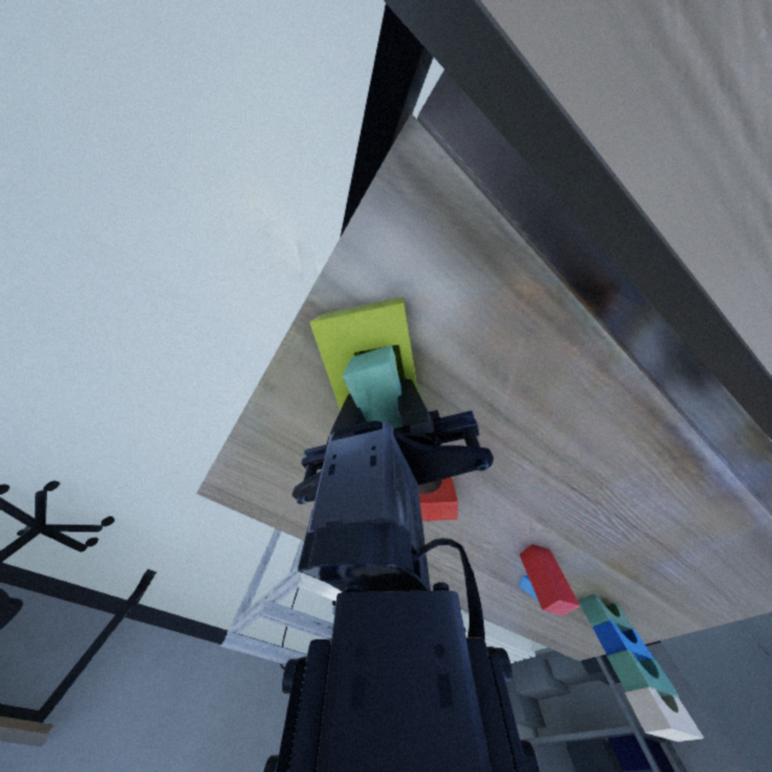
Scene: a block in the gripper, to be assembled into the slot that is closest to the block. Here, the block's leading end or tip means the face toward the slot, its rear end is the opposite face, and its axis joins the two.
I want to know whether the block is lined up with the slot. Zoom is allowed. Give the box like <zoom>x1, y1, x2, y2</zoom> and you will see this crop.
<zoom>330, 300, 490, 460</zoom>
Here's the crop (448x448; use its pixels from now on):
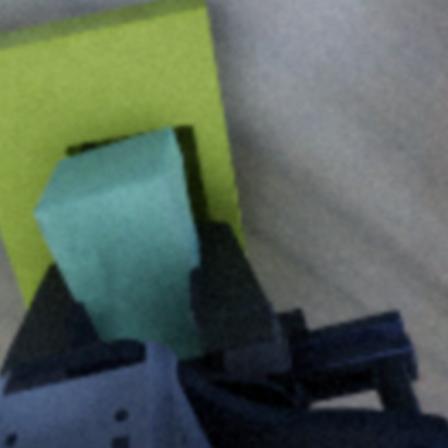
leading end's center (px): [155, 248]
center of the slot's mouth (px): [153, 250]
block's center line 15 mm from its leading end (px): [152, 279]
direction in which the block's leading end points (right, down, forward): [0.06, -0.48, 0.87]
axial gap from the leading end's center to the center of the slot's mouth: 2.6 mm
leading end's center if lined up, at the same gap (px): [153, 255]
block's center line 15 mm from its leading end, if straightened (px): [153, 278]
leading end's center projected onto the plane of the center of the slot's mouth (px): [156, 243]

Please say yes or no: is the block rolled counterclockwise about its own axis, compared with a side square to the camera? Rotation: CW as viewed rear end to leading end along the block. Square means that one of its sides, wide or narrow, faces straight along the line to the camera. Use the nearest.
yes

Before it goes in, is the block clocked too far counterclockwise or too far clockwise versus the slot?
counterclockwise

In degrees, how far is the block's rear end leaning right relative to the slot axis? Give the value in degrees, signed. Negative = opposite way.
-1

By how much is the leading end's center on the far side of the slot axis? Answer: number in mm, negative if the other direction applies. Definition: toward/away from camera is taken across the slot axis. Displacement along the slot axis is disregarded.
-2.0
